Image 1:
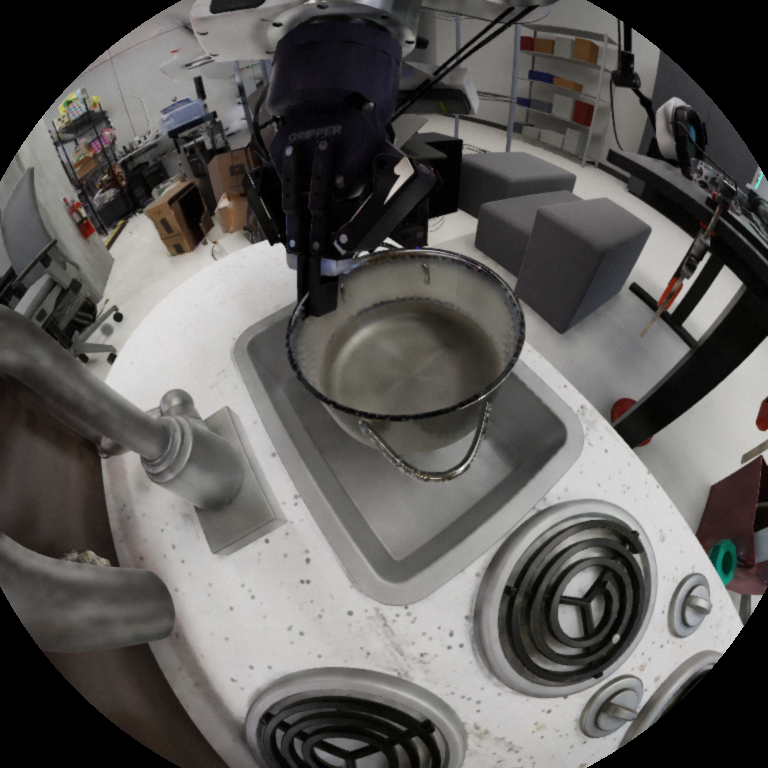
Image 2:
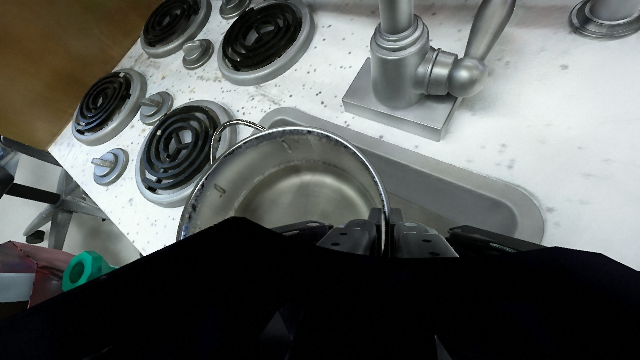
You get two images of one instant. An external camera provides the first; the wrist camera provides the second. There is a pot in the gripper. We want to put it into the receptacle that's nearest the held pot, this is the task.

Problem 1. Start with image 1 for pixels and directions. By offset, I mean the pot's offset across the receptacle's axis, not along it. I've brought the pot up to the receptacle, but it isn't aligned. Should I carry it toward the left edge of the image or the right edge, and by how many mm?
The left edge, 14.3 mm
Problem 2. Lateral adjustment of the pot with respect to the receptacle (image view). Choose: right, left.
Left
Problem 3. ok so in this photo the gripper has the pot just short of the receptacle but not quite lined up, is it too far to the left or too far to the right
too far to the right
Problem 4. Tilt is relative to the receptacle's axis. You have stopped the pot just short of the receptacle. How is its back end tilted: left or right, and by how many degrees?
Left, 4.6°
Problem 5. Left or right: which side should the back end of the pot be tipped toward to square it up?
Right
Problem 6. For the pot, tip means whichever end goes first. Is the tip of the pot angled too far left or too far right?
Too far right
